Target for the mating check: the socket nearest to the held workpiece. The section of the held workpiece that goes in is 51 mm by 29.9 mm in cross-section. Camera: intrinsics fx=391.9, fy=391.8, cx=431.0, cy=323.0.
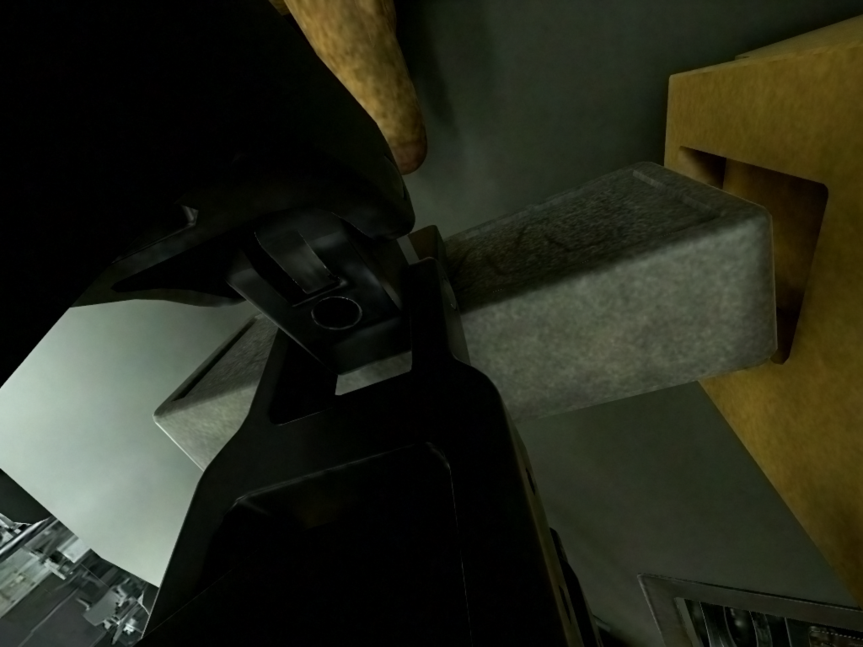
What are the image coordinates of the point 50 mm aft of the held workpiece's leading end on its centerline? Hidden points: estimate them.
[479, 315]
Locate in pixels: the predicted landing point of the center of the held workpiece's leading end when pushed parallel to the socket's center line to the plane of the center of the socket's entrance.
[736, 236]
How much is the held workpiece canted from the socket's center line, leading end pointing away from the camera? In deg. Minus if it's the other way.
-1.8
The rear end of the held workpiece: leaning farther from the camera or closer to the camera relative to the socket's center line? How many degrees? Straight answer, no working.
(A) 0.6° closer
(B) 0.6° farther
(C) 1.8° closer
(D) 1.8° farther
D
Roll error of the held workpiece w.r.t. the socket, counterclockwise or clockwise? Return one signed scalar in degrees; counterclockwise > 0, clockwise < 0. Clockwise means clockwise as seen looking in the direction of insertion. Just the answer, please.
-1.6
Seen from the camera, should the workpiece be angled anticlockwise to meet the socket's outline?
Yes
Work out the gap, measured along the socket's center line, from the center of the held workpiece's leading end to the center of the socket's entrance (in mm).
5.8 mm
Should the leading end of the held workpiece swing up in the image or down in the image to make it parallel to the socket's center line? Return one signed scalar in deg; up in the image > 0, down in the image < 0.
-12.1
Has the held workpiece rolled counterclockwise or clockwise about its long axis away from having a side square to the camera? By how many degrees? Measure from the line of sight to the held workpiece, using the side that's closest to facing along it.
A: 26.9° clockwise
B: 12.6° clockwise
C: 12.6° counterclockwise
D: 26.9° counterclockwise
A
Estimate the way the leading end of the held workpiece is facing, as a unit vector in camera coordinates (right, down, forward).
[0.91, -0.31, -0.28]
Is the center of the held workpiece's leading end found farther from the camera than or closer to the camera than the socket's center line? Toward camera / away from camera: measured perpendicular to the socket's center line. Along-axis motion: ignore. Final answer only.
closer
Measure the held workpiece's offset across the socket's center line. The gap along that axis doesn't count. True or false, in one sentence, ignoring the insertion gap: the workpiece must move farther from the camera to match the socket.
True, it must move farther from the camera.
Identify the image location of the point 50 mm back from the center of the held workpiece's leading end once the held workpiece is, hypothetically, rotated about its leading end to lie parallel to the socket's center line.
[468, 273]
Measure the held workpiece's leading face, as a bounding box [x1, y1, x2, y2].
[648, 157, 785, 362]
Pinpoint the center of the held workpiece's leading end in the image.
[704, 241]
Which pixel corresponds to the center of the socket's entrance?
[721, 238]
